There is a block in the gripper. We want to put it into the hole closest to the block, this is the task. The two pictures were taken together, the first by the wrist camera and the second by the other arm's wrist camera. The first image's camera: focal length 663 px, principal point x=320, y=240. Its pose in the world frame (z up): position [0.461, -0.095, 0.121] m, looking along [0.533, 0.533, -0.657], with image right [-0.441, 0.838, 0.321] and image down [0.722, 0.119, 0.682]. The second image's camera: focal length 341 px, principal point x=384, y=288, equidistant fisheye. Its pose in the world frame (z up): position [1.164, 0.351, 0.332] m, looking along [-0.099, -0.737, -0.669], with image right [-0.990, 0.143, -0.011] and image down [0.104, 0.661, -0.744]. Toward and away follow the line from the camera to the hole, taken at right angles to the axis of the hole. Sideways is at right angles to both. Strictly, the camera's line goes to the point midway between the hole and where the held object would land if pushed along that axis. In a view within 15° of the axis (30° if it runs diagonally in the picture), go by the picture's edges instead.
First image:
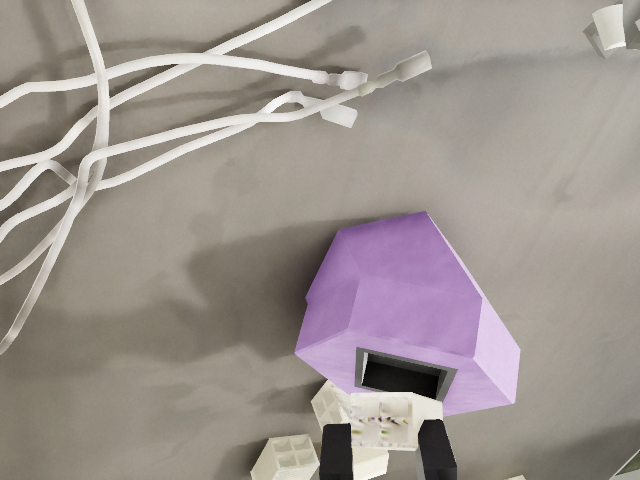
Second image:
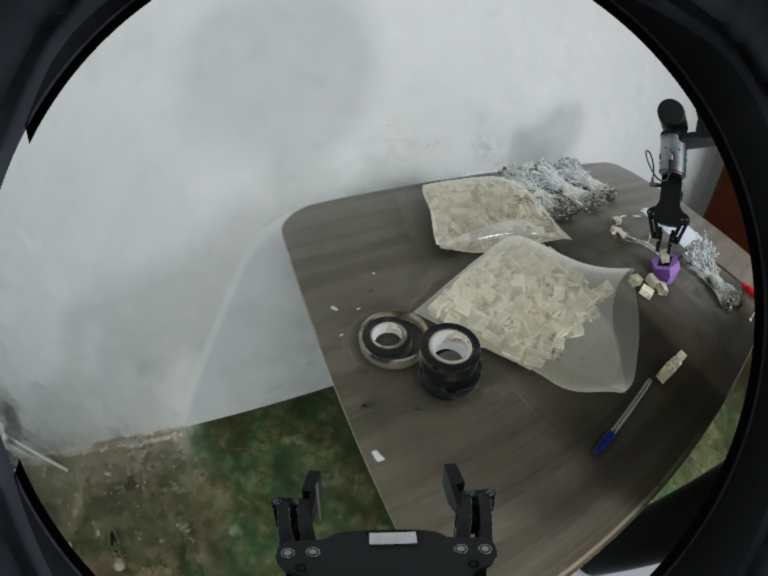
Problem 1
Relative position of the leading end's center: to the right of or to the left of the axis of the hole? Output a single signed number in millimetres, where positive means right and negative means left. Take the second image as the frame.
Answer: 0
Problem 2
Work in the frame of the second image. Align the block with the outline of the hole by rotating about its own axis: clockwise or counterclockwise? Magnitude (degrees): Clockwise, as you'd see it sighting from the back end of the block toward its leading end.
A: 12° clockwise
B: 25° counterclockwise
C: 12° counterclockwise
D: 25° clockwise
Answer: D
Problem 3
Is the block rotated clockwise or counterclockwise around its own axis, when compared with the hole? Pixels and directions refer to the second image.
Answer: counterclockwise
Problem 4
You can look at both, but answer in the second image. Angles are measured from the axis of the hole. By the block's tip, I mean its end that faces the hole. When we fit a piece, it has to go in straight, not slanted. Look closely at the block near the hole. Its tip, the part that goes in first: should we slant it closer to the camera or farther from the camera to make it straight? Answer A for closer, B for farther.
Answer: A
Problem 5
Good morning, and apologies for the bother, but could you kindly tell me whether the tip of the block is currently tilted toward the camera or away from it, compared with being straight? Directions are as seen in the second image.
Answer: Away
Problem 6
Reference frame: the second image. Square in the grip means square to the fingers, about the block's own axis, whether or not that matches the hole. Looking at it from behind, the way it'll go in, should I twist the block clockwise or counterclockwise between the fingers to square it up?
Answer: clockwise
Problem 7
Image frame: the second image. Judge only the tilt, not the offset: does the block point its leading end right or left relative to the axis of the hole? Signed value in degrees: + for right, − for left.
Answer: -7
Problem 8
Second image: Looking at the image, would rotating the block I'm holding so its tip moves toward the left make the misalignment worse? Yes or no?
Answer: Yes
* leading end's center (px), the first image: x=398, y=397
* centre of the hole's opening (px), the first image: x=401, y=378
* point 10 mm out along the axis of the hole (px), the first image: x=394, y=413
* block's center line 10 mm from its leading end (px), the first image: x=397, y=435
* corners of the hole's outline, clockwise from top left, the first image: x=364, y=352, x=448, y=370, x=434, y=402, x=361, y=385
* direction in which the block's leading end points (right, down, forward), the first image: [0.04, -0.95, 0.32]
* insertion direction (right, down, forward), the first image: [0.24, -0.85, 0.48]
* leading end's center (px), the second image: x=664, y=258
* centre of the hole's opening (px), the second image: x=665, y=261
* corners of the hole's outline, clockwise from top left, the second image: x=661, y=256, x=671, y=256, x=668, y=265, x=658, y=265
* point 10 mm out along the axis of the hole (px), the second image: x=664, y=256
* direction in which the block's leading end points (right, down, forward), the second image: [0.55, 0.63, 0.55]
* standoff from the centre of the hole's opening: 6 mm
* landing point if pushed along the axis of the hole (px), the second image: x=665, y=260
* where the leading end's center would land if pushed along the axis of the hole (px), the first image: x=401, y=378
